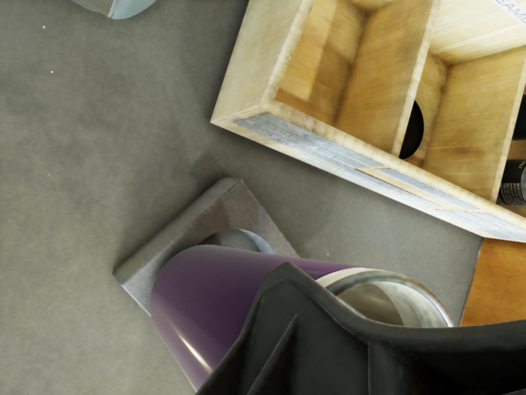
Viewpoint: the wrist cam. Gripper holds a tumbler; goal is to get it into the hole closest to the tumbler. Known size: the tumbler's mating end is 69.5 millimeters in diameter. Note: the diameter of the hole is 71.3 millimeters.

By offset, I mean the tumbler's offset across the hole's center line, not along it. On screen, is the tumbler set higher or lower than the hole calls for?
lower
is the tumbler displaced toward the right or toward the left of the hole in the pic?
toward the left
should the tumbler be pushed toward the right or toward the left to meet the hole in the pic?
toward the right
